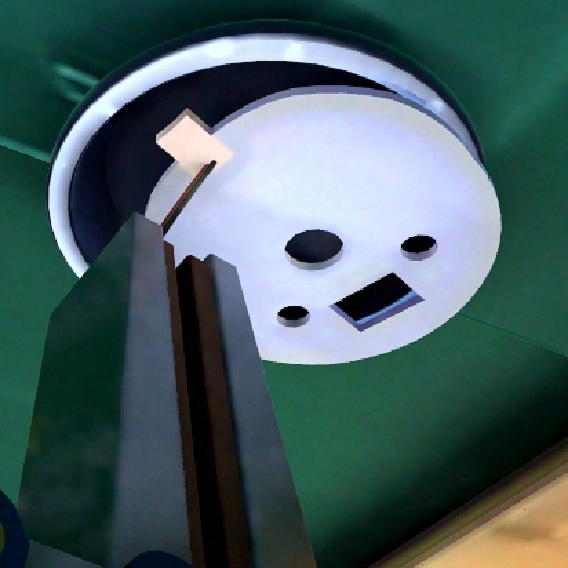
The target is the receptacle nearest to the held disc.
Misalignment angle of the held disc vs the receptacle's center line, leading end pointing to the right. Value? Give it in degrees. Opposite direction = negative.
0
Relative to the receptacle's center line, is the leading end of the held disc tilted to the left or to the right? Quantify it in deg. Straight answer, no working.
0°
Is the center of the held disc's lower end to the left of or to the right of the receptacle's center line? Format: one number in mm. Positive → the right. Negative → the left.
6.3
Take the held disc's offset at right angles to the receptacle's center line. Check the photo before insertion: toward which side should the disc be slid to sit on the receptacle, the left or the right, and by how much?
The left, 6.3 mm
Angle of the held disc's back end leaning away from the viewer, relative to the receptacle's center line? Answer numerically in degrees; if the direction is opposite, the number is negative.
-1
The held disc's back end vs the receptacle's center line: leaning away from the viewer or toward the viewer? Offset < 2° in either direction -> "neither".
neither
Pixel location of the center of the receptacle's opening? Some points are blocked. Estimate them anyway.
(260, 219)
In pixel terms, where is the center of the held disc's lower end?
(303, 237)
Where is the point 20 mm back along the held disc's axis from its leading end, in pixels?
(309, 339)
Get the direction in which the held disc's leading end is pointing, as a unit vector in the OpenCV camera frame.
[0.07, -0.75, 0.66]
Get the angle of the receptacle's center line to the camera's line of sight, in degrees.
45
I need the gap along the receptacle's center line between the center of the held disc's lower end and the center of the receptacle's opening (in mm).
3.6
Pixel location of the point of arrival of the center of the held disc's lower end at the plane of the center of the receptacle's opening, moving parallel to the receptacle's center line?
(302, 220)
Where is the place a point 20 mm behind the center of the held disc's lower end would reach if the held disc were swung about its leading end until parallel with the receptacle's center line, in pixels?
(309, 340)
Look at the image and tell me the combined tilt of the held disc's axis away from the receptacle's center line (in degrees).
1
